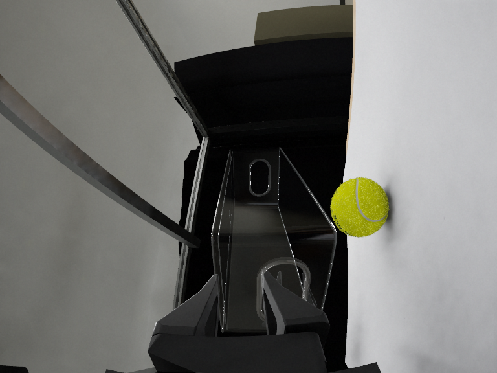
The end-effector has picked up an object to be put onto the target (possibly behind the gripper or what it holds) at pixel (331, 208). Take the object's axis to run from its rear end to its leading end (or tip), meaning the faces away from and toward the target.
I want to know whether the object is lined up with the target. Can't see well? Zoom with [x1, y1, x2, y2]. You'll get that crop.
[120, 63, 430, 373]
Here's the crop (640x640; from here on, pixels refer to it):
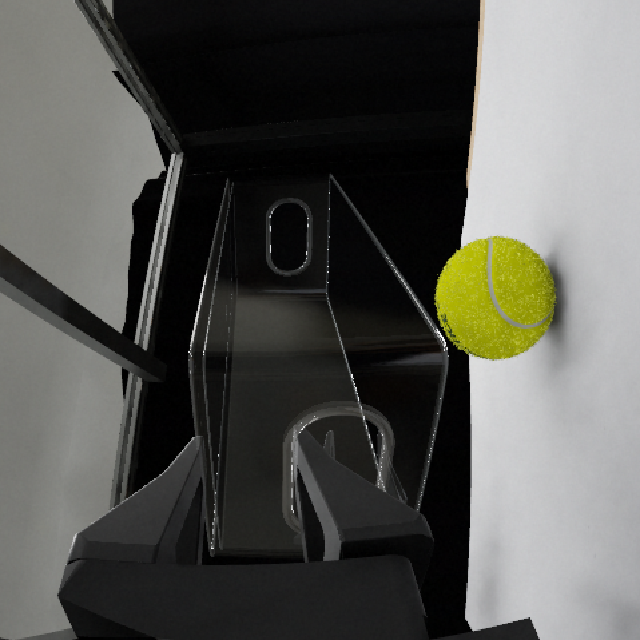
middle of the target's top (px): (437, 300)
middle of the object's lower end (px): (360, 309)
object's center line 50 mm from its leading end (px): (265, 312)
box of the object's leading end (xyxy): [327, 171, 452, 566]
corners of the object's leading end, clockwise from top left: (330, 171), (452, 348), (406, 566), (327, 295)
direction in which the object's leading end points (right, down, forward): [1.00, -0.02, 0.02]
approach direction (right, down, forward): [0.97, -0.04, -0.25]
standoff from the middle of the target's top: 41.1 mm
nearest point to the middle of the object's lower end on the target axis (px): (361, 302)
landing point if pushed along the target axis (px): (438, 307)
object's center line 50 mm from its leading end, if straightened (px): (268, 311)

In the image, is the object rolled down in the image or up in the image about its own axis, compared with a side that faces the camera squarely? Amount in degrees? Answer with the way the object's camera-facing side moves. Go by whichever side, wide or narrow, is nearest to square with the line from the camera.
down, 26 deg

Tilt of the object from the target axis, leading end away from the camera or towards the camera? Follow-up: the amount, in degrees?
away, 16 deg

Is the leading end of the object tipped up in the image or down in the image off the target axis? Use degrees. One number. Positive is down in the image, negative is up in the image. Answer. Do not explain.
0

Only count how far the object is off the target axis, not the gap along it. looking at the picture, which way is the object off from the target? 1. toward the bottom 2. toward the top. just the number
1

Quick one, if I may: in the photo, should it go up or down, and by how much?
Up, 3.7 mm
